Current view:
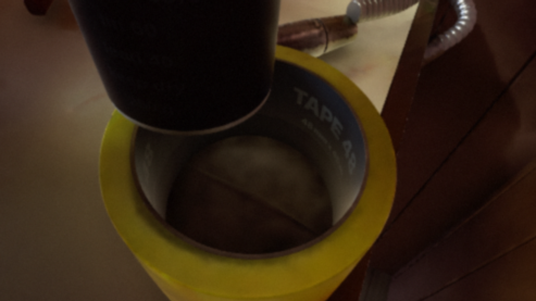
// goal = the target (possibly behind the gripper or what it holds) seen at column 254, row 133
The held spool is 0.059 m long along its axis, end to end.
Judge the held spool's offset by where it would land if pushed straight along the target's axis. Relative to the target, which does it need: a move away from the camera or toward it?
toward
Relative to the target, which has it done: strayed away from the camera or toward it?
away
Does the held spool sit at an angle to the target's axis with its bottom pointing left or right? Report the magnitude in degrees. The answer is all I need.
Left, 1°
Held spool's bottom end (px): x=192, y=75
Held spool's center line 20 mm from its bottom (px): x=184, y=17
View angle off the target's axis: 41°
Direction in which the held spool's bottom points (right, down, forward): [-0.10, 0.60, 0.79]
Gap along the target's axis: 11.9 mm
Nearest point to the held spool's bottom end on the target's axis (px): x=255, y=107
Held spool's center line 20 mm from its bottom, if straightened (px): x=183, y=17
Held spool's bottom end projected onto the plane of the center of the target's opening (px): x=197, y=102
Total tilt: 1°
